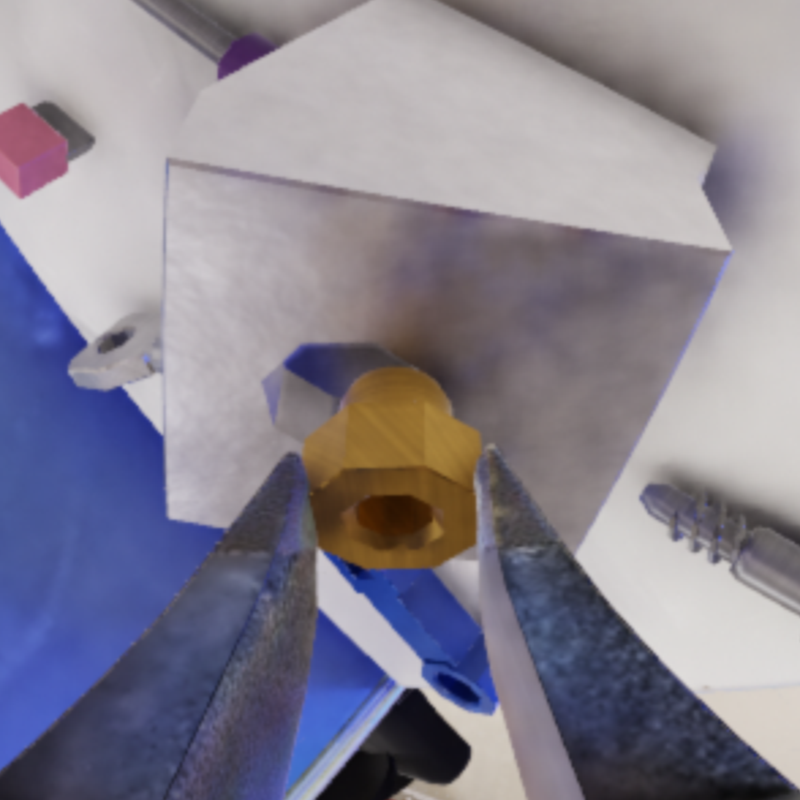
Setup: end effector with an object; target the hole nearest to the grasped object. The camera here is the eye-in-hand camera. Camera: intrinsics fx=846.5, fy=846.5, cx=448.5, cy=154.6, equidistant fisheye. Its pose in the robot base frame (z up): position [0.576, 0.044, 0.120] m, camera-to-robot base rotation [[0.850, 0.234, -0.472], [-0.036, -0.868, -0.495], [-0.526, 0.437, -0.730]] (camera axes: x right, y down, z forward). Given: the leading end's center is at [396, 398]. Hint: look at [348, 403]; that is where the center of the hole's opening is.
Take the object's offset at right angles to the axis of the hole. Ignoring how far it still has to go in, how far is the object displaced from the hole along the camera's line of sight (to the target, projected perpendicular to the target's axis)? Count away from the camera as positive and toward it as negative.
-2.1 mm
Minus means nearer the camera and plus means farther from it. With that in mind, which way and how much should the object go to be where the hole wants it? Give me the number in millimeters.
+2.1 mm
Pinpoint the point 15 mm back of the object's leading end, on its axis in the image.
[394, 480]
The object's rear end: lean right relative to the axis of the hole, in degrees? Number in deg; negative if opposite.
0
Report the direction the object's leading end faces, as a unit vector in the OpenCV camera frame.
[-0.03, -0.51, 0.86]
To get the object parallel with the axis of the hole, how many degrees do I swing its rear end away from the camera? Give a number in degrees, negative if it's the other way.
-1
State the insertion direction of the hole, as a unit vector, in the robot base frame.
[-0.55, 0.00, -0.84]
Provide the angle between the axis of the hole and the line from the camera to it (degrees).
47
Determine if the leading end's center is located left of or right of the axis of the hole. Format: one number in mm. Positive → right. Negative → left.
6.8
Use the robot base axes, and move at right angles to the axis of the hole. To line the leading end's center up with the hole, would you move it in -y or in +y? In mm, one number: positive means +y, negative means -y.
-1.2
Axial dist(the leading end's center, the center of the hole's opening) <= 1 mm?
Yes
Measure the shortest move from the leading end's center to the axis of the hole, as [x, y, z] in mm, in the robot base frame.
[-5.9, -1.2, 3.8]
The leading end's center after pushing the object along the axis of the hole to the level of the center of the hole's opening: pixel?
[396, 396]
